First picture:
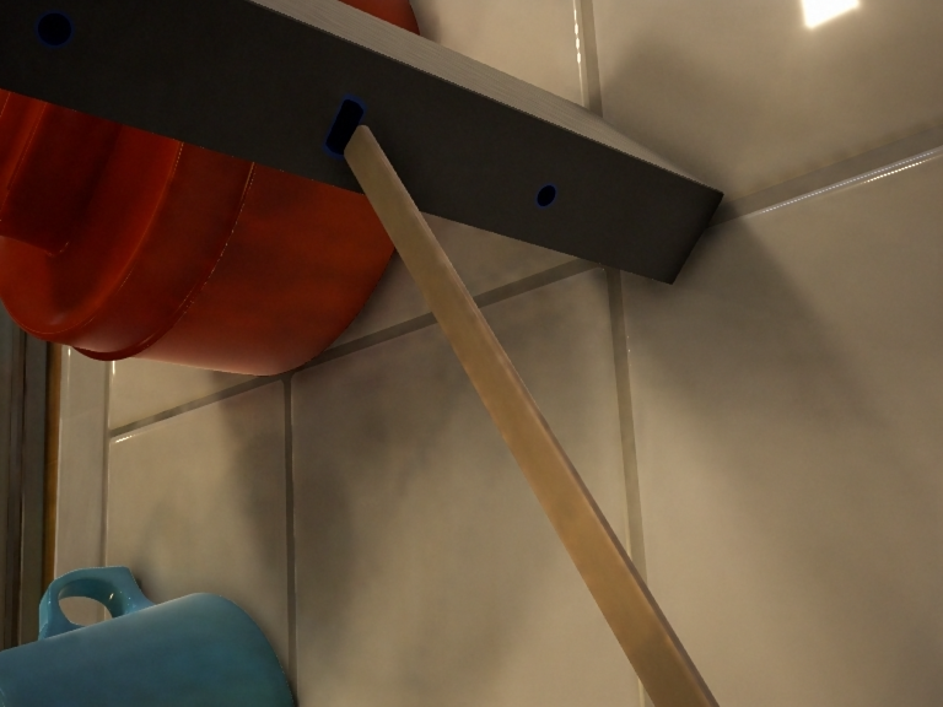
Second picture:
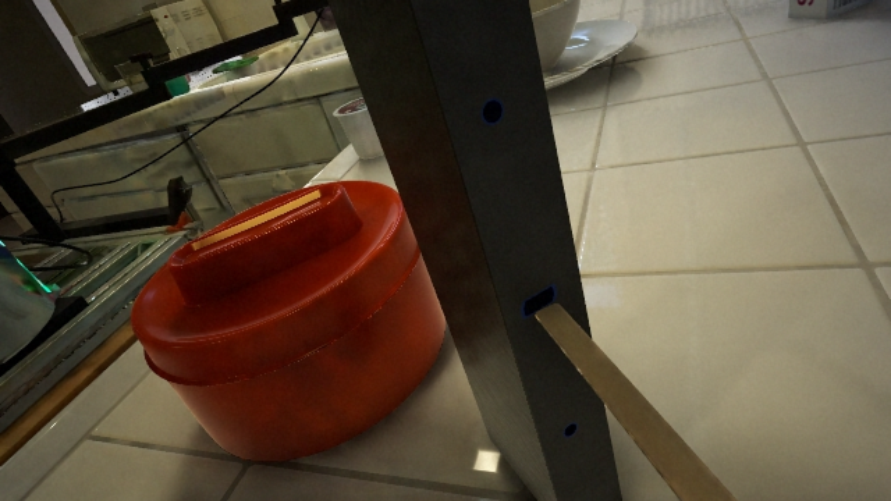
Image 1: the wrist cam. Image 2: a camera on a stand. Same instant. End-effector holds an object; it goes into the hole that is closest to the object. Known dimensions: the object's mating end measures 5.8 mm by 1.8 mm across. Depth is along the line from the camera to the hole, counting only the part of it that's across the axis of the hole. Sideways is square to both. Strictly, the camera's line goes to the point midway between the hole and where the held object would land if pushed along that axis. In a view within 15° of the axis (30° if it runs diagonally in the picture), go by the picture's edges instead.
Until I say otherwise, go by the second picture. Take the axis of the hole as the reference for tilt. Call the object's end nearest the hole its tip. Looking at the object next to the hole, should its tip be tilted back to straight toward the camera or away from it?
Its tip should be tilted back toward the camera.
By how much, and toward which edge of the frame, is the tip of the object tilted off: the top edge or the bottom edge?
10° toward the top edge
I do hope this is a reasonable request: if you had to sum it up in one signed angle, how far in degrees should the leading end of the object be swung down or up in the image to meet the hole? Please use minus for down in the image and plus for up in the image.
-10°
